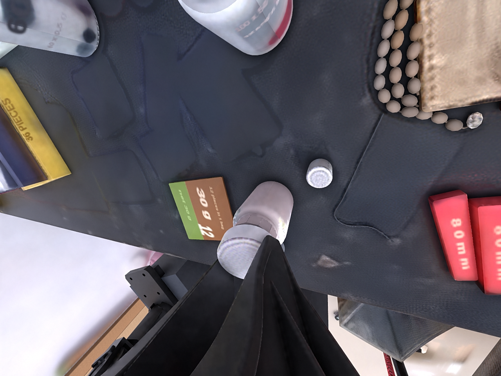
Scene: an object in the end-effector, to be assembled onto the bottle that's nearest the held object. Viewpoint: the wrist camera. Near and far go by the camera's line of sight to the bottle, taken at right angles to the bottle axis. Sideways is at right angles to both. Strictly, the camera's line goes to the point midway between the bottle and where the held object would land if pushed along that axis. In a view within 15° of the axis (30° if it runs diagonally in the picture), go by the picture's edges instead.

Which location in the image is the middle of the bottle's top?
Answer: [251, 242]
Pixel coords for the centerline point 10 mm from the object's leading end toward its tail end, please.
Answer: [246, 256]
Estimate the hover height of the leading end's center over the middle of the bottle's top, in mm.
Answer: 3.1
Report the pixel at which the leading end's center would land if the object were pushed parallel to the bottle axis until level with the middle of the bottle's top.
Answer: [251, 242]
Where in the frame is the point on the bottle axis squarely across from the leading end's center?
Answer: [249, 245]
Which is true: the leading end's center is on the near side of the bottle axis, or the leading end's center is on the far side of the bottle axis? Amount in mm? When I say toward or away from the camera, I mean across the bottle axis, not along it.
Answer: 0.3 mm to the near side
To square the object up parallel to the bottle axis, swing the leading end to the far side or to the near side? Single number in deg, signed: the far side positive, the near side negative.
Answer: 0
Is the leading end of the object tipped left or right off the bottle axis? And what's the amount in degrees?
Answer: 9° left
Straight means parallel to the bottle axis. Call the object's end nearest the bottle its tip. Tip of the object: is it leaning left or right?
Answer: Left.
